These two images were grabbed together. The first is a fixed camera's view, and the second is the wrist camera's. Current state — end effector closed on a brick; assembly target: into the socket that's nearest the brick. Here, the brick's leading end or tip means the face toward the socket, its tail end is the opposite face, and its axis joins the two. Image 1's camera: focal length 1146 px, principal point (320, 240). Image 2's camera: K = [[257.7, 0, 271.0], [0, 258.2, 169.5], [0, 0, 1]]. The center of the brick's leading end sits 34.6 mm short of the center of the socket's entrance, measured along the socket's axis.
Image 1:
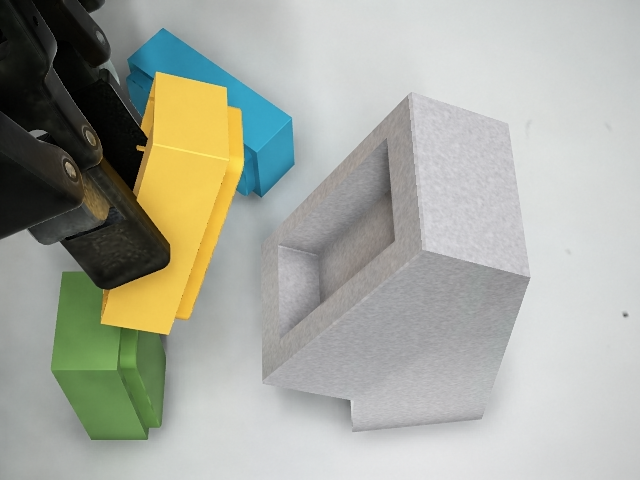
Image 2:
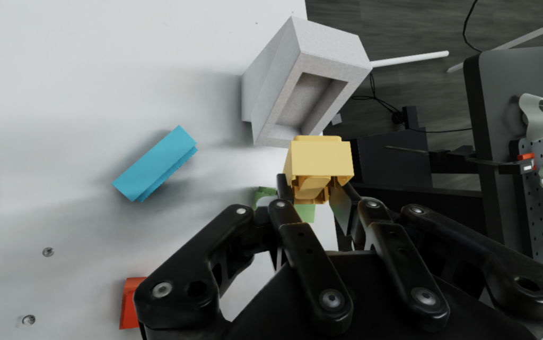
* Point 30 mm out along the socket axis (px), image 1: (234, 219)
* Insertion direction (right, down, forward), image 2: [-0.12, -0.87, 0.48]
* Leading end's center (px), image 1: (213, 217)
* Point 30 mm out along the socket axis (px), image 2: (311, 148)
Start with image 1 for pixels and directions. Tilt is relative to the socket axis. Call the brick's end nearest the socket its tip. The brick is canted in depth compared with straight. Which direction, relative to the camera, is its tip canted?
Toward the camera
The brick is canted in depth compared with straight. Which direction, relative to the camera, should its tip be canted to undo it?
Away from the camera
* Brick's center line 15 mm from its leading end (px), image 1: (159, 207)
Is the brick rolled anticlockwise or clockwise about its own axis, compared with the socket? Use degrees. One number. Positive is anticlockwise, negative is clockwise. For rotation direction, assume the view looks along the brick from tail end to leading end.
17
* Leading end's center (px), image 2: (308, 156)
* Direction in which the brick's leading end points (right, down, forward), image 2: [-0.01, -0.94, 0.35]
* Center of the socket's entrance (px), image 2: (303, 112)
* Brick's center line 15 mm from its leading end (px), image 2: (310, 178)
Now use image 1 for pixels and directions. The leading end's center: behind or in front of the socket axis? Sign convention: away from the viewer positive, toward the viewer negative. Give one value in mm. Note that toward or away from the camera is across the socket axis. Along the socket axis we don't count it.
3.6
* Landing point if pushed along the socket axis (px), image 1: (324, 245)
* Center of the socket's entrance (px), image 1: (330, 243)
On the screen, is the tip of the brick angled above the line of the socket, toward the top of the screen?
Yes
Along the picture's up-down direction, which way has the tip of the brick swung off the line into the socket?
Upward
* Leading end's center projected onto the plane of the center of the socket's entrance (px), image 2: (299, 115)
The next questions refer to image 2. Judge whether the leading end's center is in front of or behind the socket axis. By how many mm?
2.2 mm behind
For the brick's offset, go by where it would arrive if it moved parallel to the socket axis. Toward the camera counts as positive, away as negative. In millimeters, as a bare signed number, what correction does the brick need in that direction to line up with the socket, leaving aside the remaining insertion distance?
2.2
